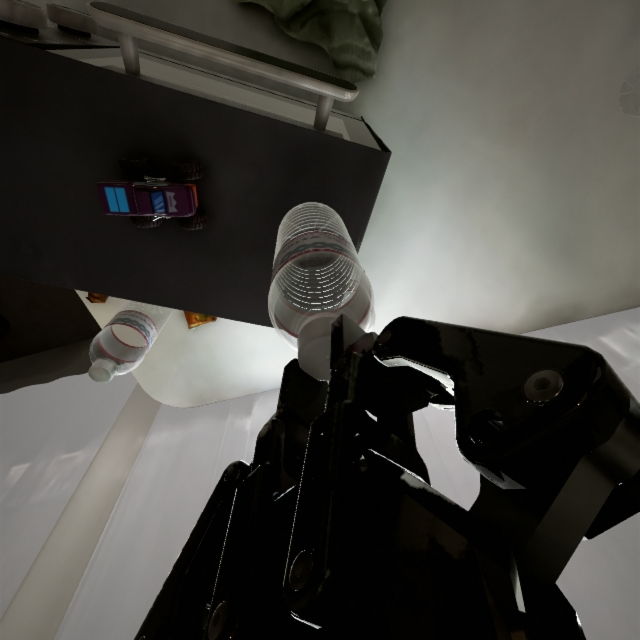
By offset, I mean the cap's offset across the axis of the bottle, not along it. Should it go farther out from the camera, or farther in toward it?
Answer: Farther out from the camera, 7.1 mm.

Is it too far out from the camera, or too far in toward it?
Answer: Too far in toward the camera, 7.1 mm.

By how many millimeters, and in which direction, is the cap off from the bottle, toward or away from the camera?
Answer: 7.1 mm toward the camera
